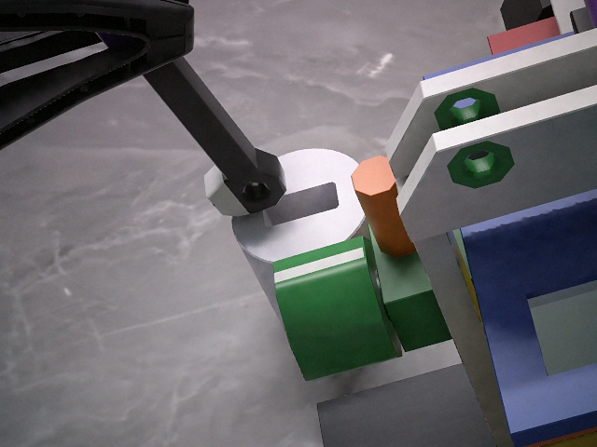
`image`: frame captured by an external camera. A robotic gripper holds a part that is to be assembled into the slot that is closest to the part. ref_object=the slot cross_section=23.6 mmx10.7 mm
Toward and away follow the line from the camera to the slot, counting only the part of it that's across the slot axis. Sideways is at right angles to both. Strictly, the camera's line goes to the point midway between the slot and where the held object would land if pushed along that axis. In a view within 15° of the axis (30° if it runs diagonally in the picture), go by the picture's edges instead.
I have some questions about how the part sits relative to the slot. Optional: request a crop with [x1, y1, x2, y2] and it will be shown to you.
[100, 20, 390, 310]
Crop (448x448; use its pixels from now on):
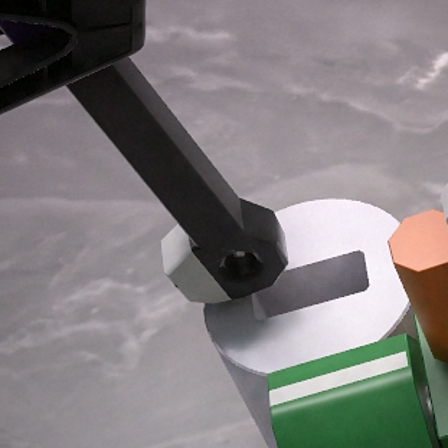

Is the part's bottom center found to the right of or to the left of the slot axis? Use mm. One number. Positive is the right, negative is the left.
-10.1

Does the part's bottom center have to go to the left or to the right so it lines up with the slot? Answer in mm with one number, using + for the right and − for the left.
10.1
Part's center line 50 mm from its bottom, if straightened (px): x=168, y=115
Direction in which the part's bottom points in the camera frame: [0.43, 0.54, 0.72]
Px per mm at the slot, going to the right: 5.1
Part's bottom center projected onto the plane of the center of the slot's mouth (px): x=251, y=283
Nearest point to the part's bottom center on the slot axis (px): x=306, y=279

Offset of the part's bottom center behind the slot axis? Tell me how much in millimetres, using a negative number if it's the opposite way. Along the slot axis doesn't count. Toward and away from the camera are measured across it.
7.1

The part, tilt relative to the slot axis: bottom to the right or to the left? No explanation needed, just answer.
Right

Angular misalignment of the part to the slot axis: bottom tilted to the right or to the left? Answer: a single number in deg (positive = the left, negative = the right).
-8.8
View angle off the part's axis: 45.3 deg

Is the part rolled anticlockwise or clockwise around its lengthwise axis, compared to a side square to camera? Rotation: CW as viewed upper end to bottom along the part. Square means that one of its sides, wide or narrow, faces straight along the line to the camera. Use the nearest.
Clockwise
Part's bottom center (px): x=249, y=277
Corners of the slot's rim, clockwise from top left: x=249, y=280, x=363, y=248, x=370, y=289, x=255, y=321
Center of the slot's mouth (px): x=309, y=285
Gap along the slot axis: 1.8 mm
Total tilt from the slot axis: 9.1 deg
